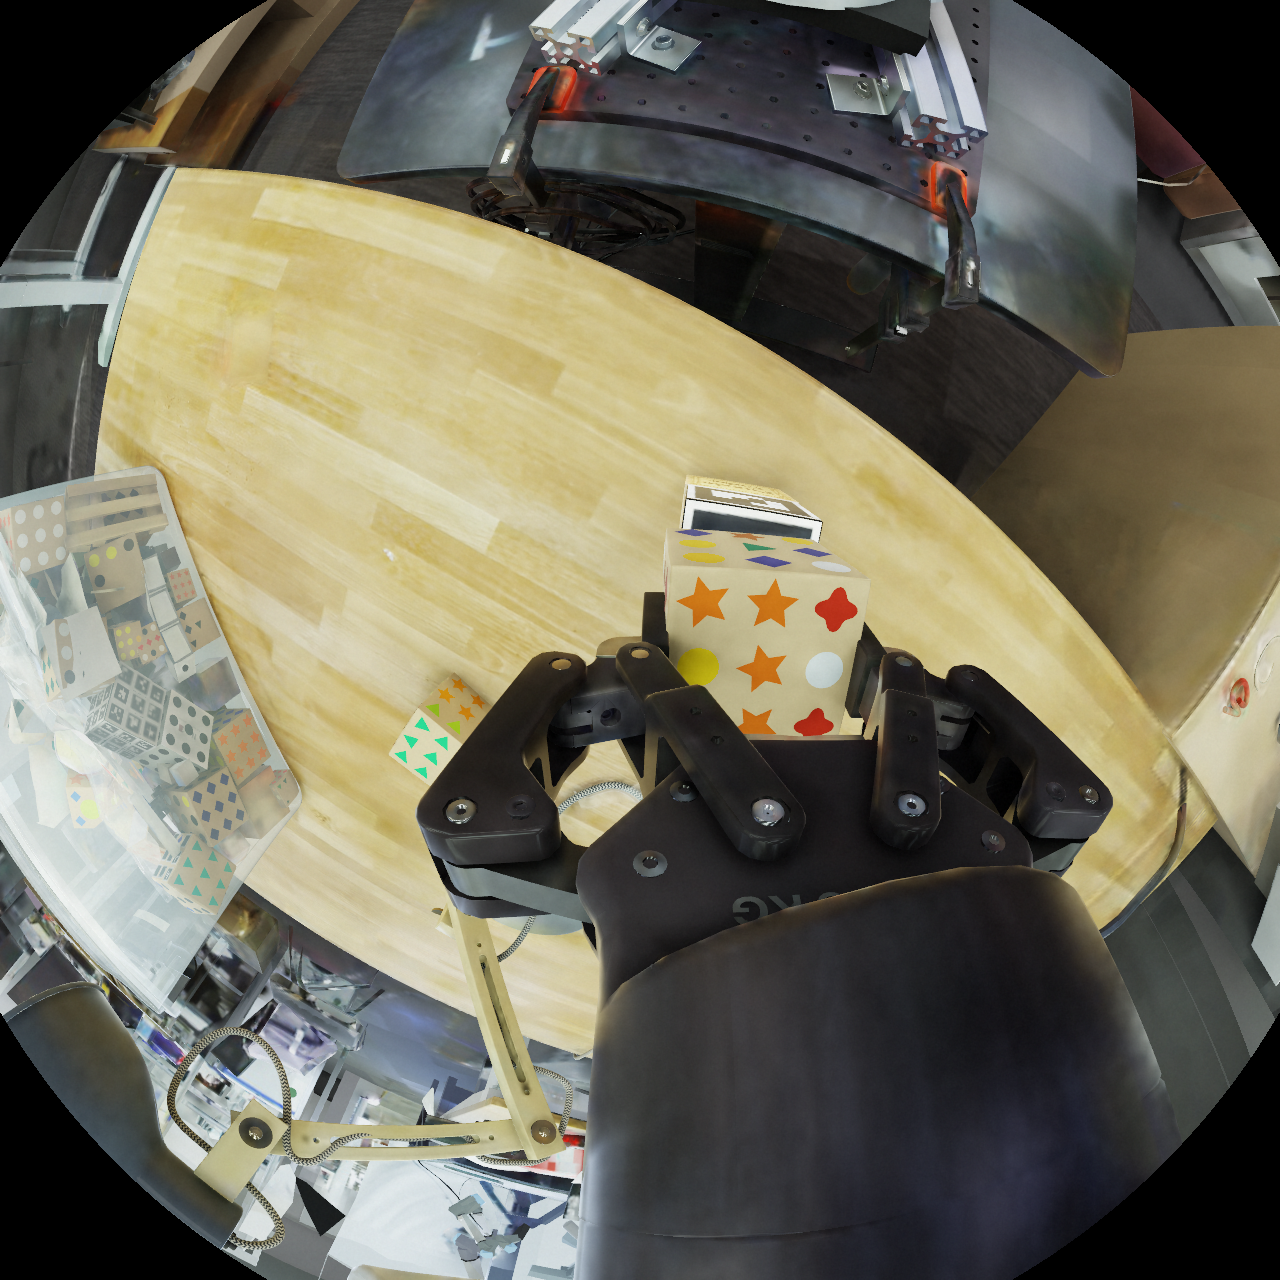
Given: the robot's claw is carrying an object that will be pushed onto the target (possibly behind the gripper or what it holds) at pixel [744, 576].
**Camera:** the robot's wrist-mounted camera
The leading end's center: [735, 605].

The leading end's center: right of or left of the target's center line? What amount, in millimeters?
Left, 6.4 mm
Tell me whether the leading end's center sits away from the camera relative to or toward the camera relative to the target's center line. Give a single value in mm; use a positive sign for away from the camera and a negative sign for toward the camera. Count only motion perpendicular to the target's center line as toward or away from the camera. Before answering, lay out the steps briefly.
Leading end at [735, 605], target at [744, 576]
Gap along the axis ≈ 11.2 mm
Pushed straight on, it lands at [733, 596]
Its miss has a component of 16.4 px away from the camera
Scale that way ≈ 2.37 px/mm
Offset = 16.4 / 2.37 = 6.9 mm
Final answer: 6.9
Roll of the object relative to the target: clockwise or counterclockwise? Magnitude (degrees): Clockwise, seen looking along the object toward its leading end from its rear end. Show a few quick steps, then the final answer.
Across its leading end, its midline runs from [661, 601] to [805, 609]
Matched to the target, that would run from [662, 596] to [804, 614]
So it's rolled about 4° counterclockwise
Final answer: Counterclockwise, 4 deg
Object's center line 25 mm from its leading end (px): [745, 628]
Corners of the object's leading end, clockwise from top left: [666, 527], [815, 538], [794, 675], [657, 668]
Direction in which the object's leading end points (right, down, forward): [0.03, -0.38, 0.93]
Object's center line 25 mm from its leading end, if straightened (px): [740, 629]
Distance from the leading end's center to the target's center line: 9.4 mm
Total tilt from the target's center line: 4 deg
